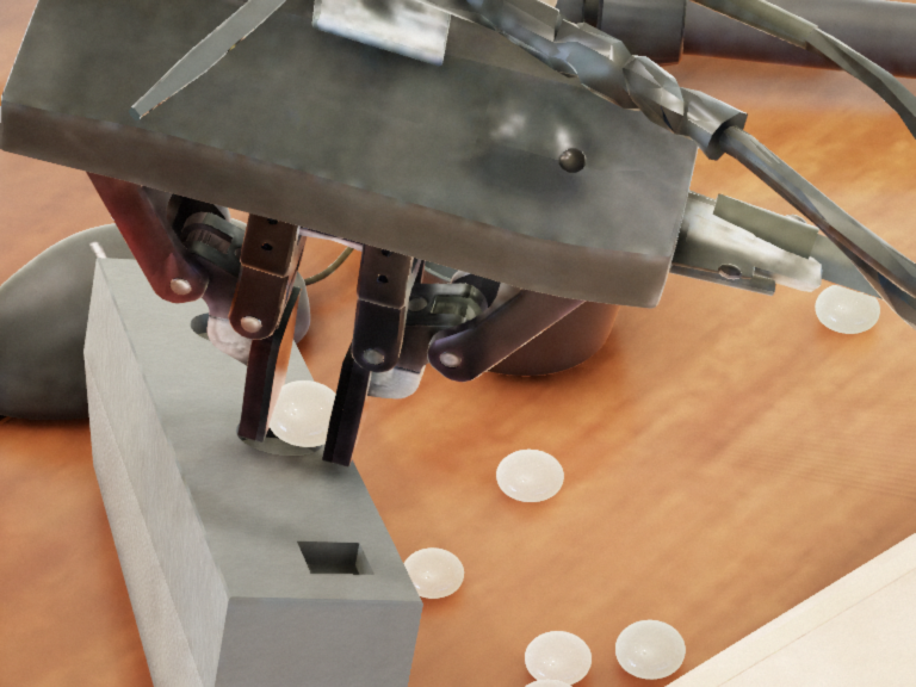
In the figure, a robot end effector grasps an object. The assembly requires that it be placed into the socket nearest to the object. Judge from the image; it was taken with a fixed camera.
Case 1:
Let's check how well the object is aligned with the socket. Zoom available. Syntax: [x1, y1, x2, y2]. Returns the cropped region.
[200, 280, 410, 490]
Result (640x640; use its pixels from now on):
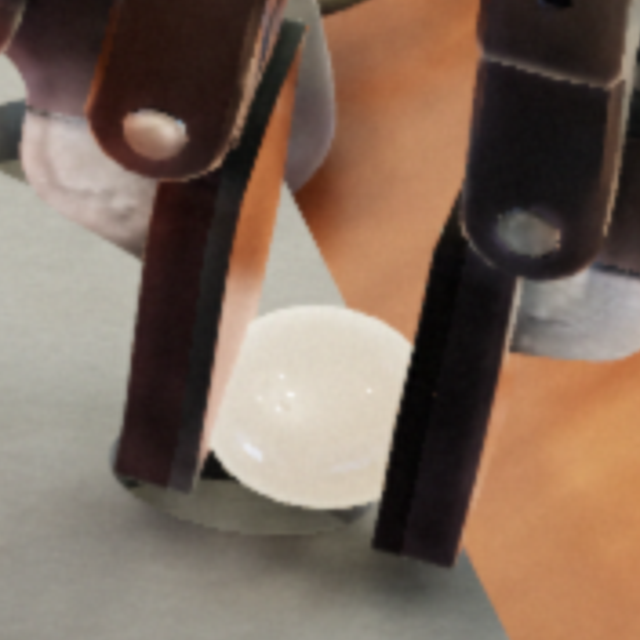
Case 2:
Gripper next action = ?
Tilt the object's back end 21.3 deg away from the camera, pivoting on its leading end. Shift the object 5.4 mm left and 2.6 mm away from the camera. Then guide it straight in.
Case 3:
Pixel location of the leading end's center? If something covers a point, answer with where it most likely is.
(313, 440)
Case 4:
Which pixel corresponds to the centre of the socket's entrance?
(242, 474)
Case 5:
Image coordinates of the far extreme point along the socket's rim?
(252, 417)
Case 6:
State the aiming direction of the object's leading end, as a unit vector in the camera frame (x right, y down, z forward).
[-0.15, 0.70, 0.70]
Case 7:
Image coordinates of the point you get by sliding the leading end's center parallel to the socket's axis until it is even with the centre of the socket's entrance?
(304, 498)
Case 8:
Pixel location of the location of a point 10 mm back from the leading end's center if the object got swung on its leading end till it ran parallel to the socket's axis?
(332, 332)
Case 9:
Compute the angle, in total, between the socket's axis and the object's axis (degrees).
21.3 deg
